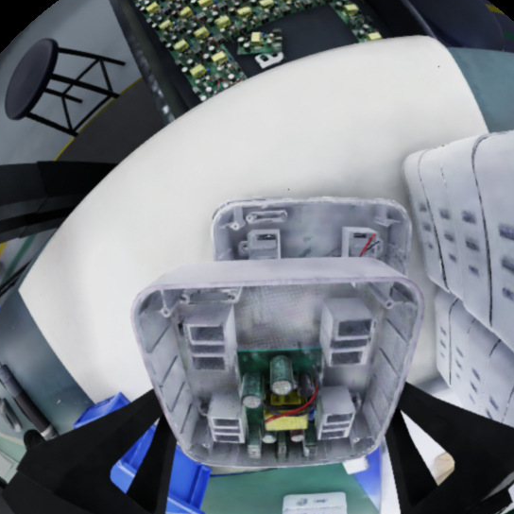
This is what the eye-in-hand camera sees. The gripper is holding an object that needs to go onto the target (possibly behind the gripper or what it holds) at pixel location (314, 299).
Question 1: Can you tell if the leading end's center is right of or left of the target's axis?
Left
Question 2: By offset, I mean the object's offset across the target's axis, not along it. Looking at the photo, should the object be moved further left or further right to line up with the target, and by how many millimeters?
Further right, 17 mm
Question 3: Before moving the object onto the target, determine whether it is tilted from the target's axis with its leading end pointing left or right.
Left
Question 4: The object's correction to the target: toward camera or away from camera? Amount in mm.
Toward camera, 20 mm.
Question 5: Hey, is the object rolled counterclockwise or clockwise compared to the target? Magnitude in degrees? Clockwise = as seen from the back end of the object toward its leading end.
Clockwise, 1°
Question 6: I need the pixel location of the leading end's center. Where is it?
(279, 365)
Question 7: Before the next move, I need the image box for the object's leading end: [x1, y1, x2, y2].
[154, 256, 396, 428]
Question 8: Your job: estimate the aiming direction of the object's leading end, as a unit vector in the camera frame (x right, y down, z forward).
[-0.01, -0.37, 0.93]
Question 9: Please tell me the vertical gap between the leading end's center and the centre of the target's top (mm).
24 mm
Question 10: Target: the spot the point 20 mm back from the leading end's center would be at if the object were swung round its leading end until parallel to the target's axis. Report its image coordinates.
(276, 398)
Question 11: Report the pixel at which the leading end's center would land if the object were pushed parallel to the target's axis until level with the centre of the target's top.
(281, 336)
